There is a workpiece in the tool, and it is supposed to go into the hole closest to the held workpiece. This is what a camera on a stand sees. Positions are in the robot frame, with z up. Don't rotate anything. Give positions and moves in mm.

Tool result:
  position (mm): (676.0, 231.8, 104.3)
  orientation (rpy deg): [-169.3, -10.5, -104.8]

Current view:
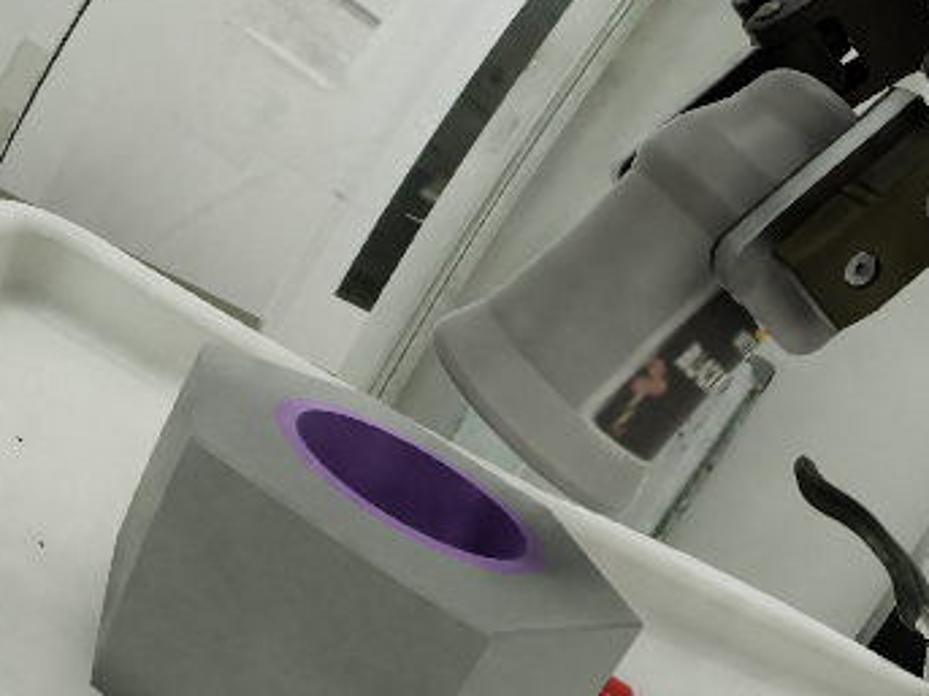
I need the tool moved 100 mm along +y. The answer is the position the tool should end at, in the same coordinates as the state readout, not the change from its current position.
(676.0, 331.8, 104.3)

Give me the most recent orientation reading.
[-169.3, -10.5, -104.8]
